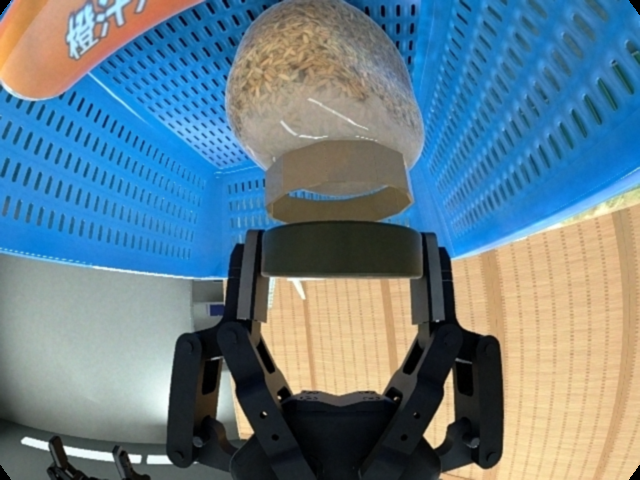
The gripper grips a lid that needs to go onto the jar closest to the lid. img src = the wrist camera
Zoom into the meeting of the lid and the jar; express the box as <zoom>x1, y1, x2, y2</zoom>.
<zoom>210, 70, 460, 320</zoom>
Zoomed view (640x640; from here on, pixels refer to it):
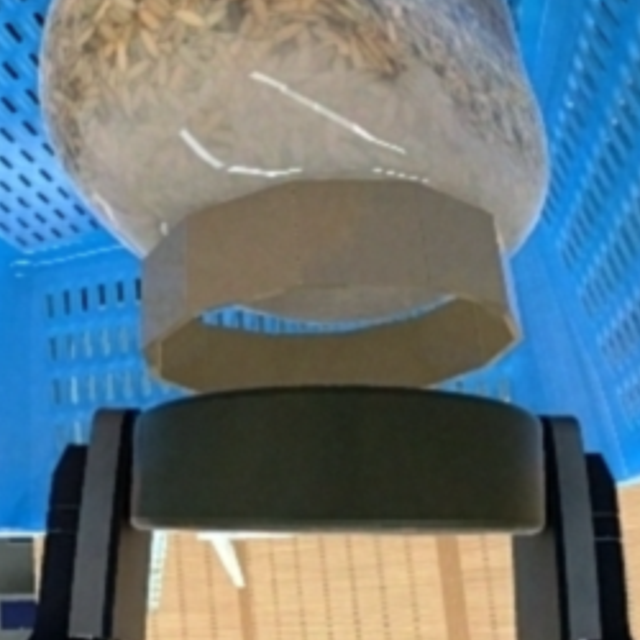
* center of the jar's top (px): (334, 357)
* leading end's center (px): (338, 426)
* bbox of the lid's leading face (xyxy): [135, 381, 541, 451]
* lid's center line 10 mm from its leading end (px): (338, 487)
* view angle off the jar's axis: 73°
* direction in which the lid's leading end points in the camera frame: [0.02, -0.99, 0.15]
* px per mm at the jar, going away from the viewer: 1.9
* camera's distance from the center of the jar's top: 10.7 cm
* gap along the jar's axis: 9.1 mm
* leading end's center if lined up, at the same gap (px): (338, 415)
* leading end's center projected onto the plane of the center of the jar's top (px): (334, 373)
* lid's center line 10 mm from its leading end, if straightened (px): (343, 487)
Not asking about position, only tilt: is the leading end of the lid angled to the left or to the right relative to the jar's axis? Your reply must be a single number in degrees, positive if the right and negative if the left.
5
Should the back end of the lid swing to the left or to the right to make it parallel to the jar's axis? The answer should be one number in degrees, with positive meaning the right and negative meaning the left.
5
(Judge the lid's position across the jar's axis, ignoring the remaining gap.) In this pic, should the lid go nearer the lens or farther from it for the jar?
Nearer
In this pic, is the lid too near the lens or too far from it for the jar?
Too far
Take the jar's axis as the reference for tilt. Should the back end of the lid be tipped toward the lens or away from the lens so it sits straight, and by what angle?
Toward the lens, 2°
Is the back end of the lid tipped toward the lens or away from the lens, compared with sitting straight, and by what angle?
Away from the lens, 2°
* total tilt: 5°
